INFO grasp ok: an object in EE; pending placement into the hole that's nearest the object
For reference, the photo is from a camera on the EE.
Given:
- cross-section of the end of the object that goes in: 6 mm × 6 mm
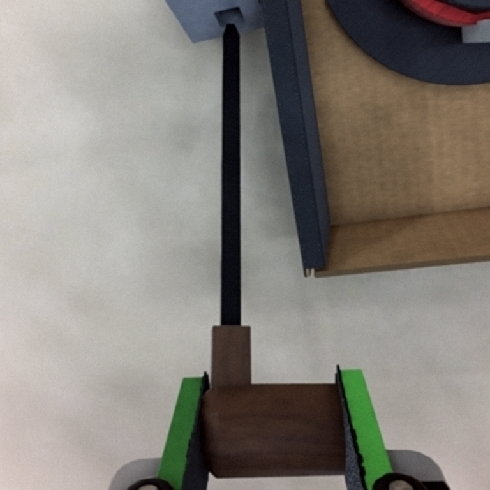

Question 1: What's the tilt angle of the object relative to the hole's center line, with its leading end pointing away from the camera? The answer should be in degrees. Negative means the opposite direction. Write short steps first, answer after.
If it were straight, the object would be seen about 56° from end-on
It's seen about 51° from end-on
Its tail end leans 56 - 51 = 5° toward the camera, so its leading end points away from the camera
Final answer: 5

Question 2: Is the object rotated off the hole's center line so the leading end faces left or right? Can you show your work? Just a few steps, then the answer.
Leading end at (230, 25)
50 mm back along its center line: (230, 154)
If it were straight, that would be at (240, 160)
The difference has a component of 9.8 px left
At about 3.03 px/mm, that's 9.8 / 3.03 = 3.2 mm
Its tail end leans asin(3.2 / 50) = 4° that way, so its leading end points right
Final answer: Right

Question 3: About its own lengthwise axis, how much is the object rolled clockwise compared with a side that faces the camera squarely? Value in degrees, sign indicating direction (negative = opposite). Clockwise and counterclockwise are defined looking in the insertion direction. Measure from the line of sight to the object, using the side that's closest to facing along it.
5

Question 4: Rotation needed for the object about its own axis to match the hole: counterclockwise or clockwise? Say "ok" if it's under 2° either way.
Counterclockwise

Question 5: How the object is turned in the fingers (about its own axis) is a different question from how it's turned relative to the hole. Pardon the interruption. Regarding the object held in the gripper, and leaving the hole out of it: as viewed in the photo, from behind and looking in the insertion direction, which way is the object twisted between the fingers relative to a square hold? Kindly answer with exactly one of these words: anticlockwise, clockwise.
clockwise

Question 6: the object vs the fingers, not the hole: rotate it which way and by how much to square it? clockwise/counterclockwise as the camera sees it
counterclockwise, 10°

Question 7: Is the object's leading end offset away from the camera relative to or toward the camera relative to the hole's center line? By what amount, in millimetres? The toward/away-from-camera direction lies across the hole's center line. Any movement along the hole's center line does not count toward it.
Away, 2.4 mm

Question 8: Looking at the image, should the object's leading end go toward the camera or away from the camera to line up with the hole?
Toward

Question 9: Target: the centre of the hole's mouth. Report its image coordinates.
(229, 17)

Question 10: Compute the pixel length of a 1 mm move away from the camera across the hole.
1.8

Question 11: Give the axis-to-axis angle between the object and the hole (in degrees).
7°
